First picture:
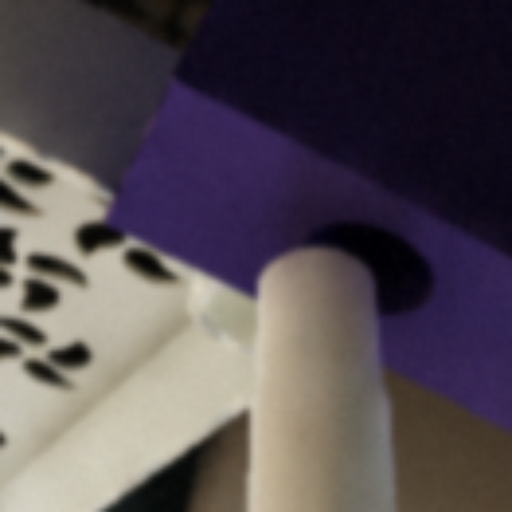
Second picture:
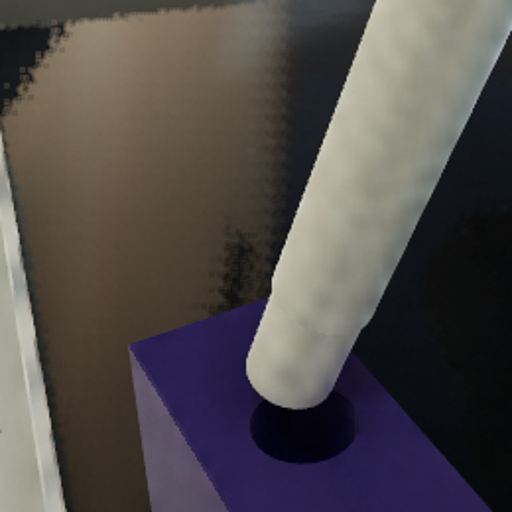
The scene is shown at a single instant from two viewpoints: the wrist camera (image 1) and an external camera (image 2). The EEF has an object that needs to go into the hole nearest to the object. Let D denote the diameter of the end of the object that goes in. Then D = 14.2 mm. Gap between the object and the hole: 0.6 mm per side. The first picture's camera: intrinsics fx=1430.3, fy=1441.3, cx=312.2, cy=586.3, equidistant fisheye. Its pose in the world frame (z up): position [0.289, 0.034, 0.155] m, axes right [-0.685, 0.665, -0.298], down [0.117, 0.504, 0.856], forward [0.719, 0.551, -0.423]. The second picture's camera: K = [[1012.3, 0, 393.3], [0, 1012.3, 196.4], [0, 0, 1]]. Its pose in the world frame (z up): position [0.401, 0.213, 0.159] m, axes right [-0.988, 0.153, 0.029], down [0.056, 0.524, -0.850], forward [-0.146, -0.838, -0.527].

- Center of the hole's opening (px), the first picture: (367, 269)
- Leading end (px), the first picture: (316, 282)
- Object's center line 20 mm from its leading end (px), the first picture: (320, 427)
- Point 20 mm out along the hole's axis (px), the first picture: (314, 411)
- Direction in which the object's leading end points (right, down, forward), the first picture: [-0.02, -0.86, 0.52]
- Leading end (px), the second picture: (288, 376)
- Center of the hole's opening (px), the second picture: (304, 422)
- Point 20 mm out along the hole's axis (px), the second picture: (302, 311)
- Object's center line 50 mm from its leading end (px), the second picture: (407, 98)
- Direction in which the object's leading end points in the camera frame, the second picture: [-0.33, 0.74, 0.59]
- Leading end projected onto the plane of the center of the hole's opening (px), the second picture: (289, 402)
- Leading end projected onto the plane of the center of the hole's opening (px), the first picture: (329, 249)
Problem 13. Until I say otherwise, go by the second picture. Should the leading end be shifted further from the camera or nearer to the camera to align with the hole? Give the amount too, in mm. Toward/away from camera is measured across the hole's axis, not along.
Nearer, 4 mm
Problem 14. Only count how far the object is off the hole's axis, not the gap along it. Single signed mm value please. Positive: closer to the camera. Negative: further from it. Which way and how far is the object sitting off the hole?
-4
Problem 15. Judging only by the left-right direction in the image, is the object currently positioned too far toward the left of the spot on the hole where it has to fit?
Yes
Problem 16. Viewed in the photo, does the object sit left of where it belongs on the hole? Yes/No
Yes
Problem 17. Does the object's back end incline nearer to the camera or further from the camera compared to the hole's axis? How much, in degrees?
Nearer, 9°
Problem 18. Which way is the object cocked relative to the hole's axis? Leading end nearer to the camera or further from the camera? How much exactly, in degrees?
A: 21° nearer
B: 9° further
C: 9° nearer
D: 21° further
B
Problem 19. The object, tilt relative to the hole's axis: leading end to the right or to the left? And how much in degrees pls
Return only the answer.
Left, 17°
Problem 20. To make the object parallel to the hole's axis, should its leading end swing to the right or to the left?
Right
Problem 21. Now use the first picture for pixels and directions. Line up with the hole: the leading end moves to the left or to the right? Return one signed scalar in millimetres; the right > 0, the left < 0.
5
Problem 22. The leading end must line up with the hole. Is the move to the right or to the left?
Right
